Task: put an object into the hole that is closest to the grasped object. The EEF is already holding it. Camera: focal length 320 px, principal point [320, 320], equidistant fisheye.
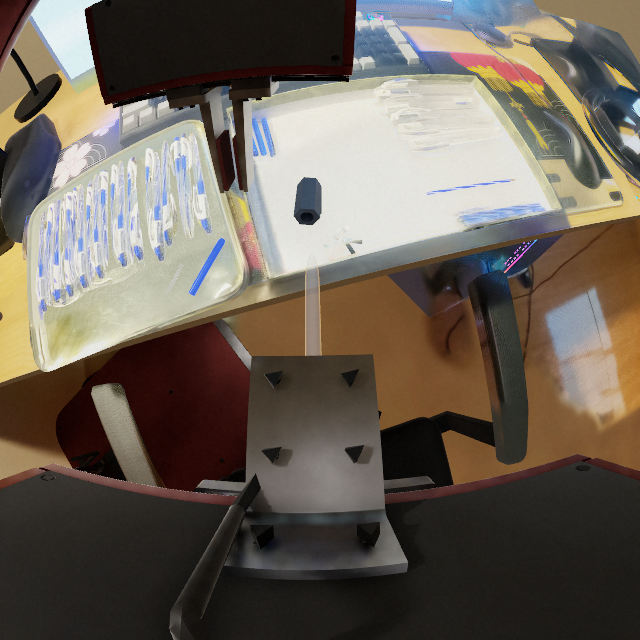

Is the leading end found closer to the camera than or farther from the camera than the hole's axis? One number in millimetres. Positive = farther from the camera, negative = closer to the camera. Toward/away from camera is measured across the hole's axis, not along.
2
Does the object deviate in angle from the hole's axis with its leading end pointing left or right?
Left
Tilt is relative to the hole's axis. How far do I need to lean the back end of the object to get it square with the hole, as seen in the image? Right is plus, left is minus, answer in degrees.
-3°
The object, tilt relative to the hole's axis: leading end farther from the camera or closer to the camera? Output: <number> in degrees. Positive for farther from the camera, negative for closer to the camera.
1
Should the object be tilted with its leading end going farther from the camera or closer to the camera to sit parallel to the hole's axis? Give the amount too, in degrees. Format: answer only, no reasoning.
Closer, 1°
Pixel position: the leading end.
[311, 255]
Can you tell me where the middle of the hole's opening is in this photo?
[306, 217]
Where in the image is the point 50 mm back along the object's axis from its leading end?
[312, 325]
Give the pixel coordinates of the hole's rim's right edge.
[313, 217]
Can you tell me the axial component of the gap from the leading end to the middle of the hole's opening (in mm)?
33 mm
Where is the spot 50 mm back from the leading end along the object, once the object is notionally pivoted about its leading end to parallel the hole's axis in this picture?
[307, 326]
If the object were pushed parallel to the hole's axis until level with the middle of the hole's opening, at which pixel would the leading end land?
[314, 219]
